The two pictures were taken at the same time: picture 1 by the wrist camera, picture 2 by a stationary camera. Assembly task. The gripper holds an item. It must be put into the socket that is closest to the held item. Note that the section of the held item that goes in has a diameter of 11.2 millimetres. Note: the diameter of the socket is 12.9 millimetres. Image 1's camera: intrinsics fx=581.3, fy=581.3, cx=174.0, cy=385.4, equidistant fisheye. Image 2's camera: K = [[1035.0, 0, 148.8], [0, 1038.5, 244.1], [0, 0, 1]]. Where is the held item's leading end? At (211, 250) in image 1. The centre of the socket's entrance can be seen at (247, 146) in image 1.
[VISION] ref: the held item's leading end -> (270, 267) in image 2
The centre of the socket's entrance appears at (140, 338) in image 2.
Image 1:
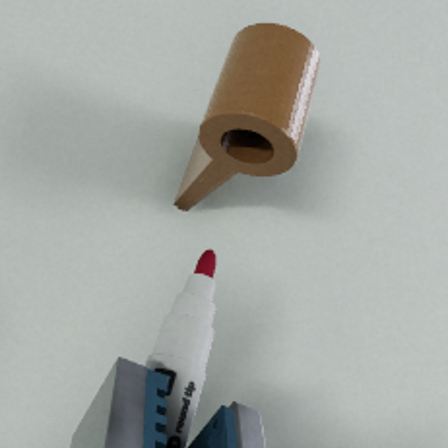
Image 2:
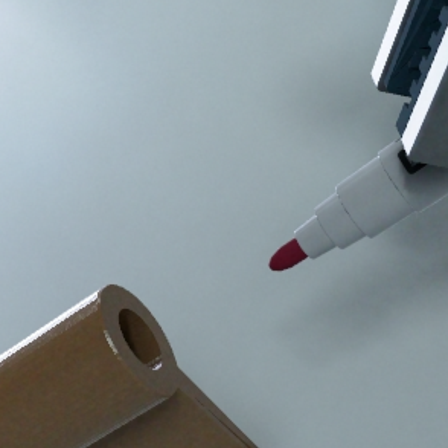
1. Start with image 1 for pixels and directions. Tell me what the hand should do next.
Shift the item 0.8 mm right and 1.6 mm to the near side. Then guide it straight in.
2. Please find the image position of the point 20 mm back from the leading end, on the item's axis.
(185, 334)
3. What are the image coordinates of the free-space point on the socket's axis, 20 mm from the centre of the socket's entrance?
(225, 216)
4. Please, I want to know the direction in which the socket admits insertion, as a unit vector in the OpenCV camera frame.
[0.29, -0.93, 0.20]
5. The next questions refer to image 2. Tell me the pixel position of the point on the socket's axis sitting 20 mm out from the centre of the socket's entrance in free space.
(227, 283)
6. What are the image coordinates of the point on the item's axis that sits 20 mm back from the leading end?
(364, 205)
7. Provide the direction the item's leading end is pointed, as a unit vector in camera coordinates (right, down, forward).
[-0.76, 0.54, 0.35]
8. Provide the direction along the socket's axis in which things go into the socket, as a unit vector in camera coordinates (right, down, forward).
[-0.78, 0.52, 0.34]
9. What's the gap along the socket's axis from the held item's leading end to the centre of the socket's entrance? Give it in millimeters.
28.0 mm
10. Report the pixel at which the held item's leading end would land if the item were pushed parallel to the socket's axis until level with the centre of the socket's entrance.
(146, 345)
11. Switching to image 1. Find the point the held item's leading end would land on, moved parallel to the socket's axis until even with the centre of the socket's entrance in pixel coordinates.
(242, 149)
